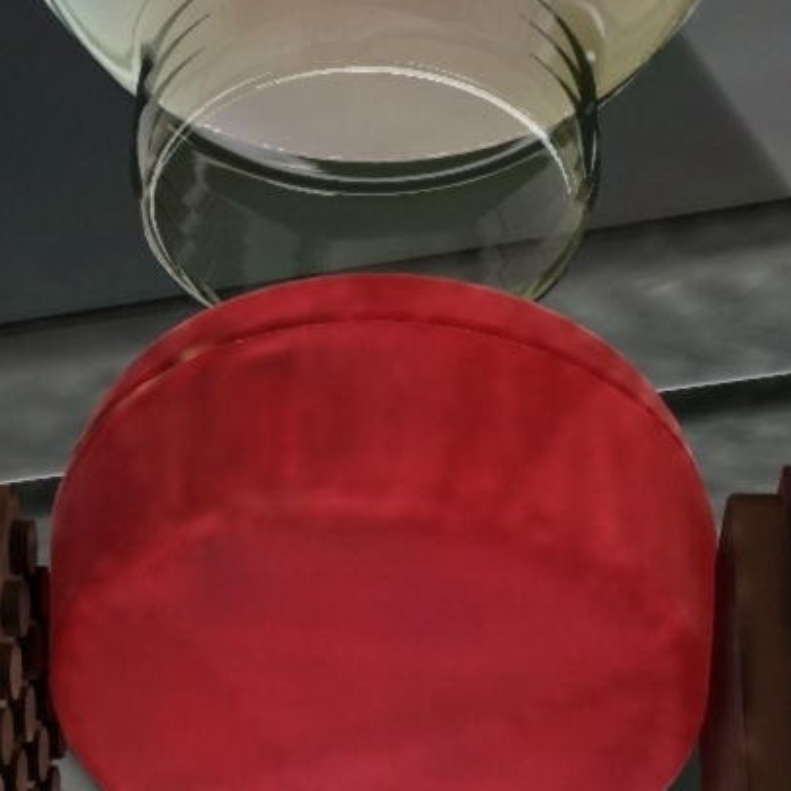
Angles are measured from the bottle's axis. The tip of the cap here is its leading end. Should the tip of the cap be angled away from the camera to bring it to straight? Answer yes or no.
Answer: no
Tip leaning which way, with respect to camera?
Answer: Away from the camera.
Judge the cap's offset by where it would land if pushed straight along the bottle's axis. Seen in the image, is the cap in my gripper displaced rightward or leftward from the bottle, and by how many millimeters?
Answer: Rightward, 2 mm
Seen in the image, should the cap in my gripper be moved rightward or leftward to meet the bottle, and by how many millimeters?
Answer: Leftward, 2 mm
